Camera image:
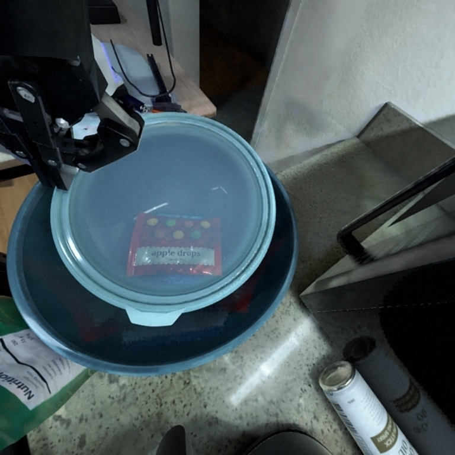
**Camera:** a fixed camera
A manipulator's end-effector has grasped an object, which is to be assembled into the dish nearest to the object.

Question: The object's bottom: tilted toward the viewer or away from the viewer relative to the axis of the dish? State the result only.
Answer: away
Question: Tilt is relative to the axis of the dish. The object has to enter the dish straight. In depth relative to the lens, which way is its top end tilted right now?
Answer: Toward the lens
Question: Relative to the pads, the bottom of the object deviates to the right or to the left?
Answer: right
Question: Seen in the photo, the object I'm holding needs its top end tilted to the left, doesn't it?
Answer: No
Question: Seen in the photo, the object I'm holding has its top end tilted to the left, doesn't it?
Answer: Yes
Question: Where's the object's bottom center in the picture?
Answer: (172, 204)
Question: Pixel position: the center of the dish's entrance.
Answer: (173, 211)
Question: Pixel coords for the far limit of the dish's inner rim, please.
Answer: (156, 129)
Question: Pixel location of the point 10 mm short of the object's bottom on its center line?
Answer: (171, 200)
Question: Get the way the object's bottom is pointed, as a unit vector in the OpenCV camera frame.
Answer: [-0.15, 0.28, 0.95]
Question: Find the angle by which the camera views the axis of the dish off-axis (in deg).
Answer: 32
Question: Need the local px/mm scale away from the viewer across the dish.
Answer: 0.7
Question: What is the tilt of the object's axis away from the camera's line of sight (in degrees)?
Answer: 24
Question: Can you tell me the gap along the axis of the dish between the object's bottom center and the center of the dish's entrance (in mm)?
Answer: 15.0
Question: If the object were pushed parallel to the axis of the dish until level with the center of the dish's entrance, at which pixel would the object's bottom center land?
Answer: (173, 211)
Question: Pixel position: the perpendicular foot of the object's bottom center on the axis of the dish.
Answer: (172, 204)
